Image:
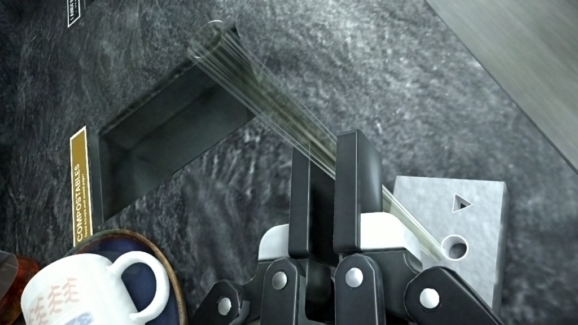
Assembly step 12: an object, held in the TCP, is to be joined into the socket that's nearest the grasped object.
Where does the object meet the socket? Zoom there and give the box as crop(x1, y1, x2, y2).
crop(380, 200, 480, 300)
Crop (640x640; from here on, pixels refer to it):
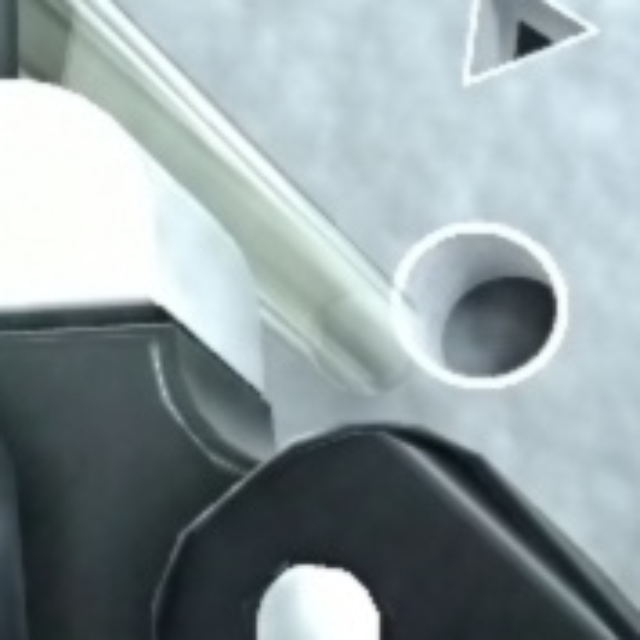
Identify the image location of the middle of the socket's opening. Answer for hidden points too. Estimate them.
[477, 304]
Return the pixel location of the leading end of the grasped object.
[365, 337]
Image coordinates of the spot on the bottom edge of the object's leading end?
[374, 394]
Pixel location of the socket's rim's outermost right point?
[556, 294]
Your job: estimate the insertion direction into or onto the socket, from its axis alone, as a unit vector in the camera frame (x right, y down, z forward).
[0.50, 0.38, 0.78]
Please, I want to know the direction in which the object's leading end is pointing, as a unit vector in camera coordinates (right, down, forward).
[0.50, 0.38, 0.78]
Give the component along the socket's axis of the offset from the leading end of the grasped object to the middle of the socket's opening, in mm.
10
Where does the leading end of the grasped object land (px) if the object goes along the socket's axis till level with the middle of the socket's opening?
[390, 359]
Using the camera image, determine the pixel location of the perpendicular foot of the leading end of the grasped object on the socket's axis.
[456, 280]
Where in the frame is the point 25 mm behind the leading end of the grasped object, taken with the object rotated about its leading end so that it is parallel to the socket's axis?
[295, 272]
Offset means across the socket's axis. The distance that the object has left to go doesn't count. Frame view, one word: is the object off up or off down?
down
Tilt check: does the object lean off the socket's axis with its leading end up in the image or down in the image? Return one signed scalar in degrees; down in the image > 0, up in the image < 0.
0.1
